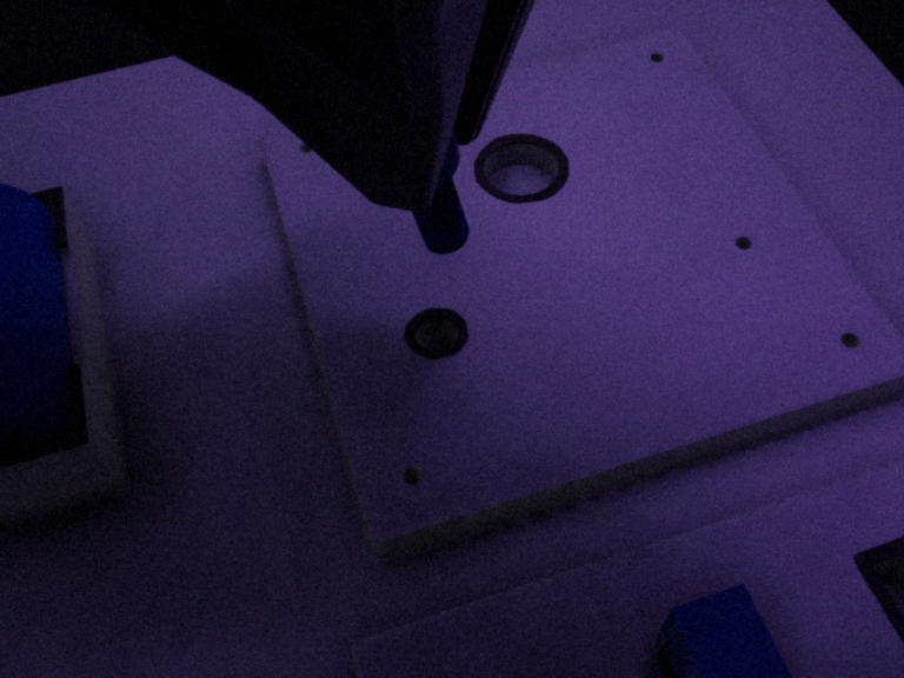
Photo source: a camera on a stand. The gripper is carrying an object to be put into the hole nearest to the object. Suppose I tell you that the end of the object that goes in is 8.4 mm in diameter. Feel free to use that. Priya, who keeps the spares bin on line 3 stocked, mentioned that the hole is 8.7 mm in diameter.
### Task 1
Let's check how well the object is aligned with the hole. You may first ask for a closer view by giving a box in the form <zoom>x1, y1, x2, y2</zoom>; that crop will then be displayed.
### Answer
<zoom>310, 120, 560, 370</zoom>
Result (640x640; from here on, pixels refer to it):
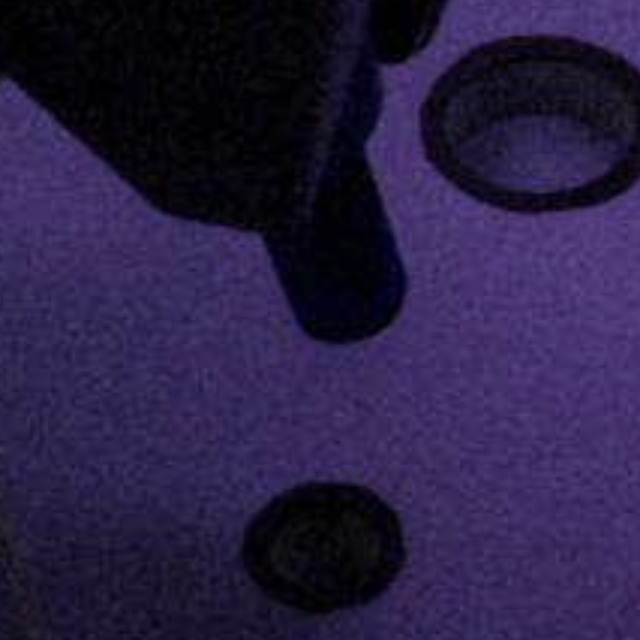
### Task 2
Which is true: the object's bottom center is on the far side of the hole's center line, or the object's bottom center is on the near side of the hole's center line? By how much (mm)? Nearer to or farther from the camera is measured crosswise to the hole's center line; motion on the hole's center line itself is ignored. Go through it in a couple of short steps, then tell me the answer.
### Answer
Bottom at [350, 297], hole at [324, 545]
Gap along the axis ≈ 28.7 mm
Pushed straight in, it lands at [369, 530]
Its miss has a component of 10.2 px to the far side
Scale that way ≈ 10.38 px/mm
Offset = 10.2 / 10.38 = 1.0 mm
Answer: far side, 1.0 mm
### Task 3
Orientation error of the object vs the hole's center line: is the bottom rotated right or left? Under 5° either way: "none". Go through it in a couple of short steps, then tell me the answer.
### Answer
Bottom at [350, 297]
10 mm back along its center line: [319, 210]
If it were straight, that would be at [342, 199]
The difference has a component of 24.4 px left
At about 15.13 px/mm, that's 24.4 / 15.13 = 1.6 mm
Its top leans asin(1.6 / 10) = 9° that way, so its bottom points right
Answer: right
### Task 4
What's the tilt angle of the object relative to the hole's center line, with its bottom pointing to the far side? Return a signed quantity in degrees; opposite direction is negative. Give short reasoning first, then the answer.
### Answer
If it were straight, the object would be seen about 40° from end-on
It's seen about 37° from end-on
Its top leans 40 - 37 = 3° to the near side, so its bottom points to the far side
Answer: +3
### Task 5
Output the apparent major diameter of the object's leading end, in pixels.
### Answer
120 px
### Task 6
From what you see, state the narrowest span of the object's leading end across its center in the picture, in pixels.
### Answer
95 px
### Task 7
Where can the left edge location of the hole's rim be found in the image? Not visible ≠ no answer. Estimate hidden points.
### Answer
[268, 550]
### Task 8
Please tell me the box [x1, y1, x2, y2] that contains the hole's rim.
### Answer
[269, 500, 378, 592]
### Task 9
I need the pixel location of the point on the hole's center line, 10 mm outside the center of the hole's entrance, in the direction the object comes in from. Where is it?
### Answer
[316, 471]
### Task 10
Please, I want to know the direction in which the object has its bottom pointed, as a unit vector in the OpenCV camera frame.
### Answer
[0.20, 0.47, 0.86]
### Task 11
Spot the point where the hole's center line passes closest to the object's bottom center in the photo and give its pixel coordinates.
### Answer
[298, 313]
